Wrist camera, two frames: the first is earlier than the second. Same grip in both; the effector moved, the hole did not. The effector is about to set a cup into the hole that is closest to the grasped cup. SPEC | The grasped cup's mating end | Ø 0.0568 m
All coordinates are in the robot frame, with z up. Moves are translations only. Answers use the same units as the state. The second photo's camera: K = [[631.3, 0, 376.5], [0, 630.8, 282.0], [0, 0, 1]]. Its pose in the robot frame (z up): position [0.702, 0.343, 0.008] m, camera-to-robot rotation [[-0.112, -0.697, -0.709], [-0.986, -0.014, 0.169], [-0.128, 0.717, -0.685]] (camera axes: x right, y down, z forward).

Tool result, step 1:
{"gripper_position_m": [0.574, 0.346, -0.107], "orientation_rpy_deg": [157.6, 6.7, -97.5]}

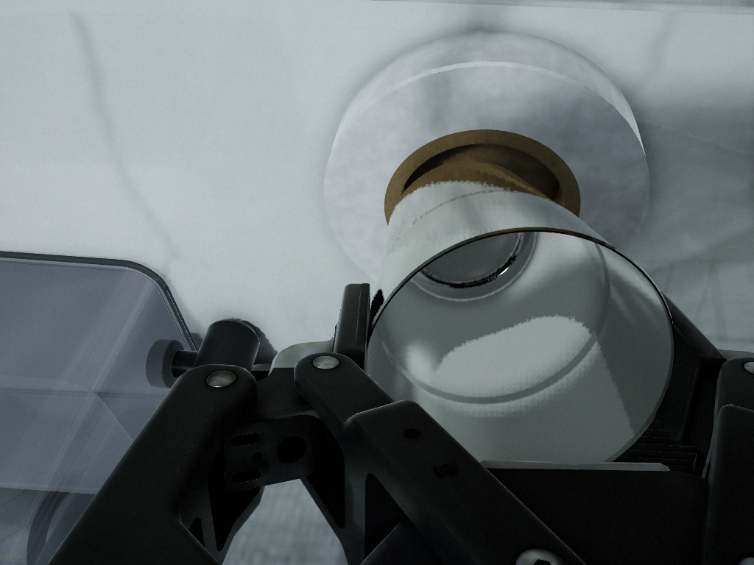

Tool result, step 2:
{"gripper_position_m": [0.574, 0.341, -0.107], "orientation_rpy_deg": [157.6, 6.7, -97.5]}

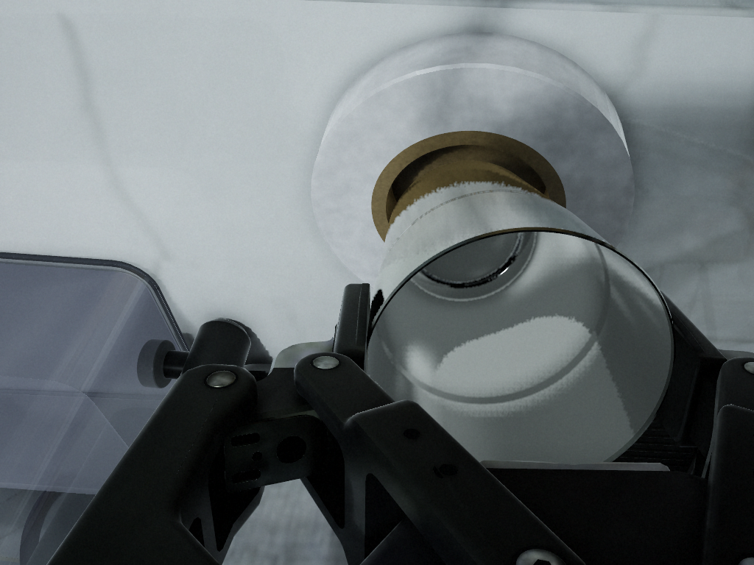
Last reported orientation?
[157.6, 6.7, -97.5]
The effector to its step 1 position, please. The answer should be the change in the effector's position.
[0.000, 0.005, 0.000]
